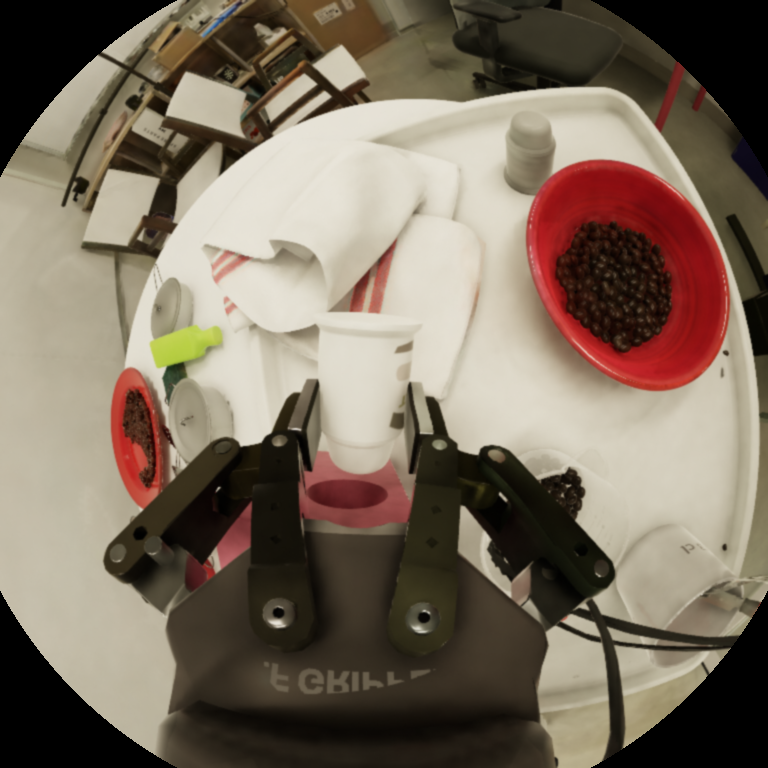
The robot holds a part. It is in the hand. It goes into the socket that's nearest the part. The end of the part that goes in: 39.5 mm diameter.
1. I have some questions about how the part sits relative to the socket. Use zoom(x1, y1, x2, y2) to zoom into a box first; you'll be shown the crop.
zoom(190, 200, 510, 520)
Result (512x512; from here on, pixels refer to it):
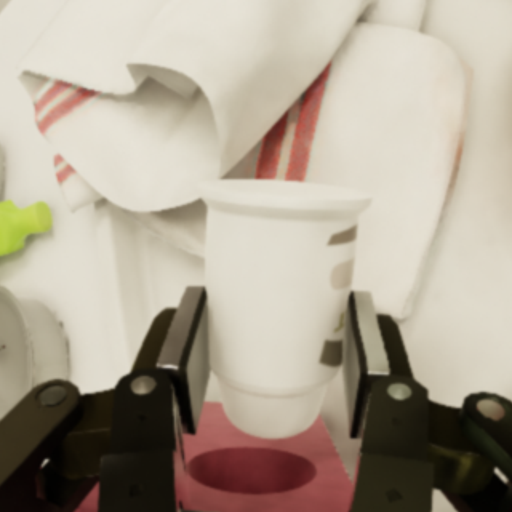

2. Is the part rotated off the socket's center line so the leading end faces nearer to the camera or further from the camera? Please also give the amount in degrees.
further, 18°

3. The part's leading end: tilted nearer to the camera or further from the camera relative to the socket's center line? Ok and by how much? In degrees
further, 18°

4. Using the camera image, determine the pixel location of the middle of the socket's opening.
(251, 467)

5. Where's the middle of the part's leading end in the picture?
(270, 420)

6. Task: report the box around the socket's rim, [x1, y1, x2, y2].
[186, 447, 316, 494]

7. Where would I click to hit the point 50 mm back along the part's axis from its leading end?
(279, 263)

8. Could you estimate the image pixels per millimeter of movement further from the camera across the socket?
1.1

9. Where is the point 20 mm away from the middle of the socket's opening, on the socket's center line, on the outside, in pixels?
(252, 409)

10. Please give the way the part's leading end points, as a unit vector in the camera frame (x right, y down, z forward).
[-0.08, 0.95, 0.31]

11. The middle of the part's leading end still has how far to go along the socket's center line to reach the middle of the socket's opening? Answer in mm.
17.7 mm

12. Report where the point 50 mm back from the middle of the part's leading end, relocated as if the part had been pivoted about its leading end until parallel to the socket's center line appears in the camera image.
(277, 258)

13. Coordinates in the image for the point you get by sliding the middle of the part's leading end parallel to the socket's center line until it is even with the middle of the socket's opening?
(269, 472)

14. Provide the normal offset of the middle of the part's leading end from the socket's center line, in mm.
6.9 mm
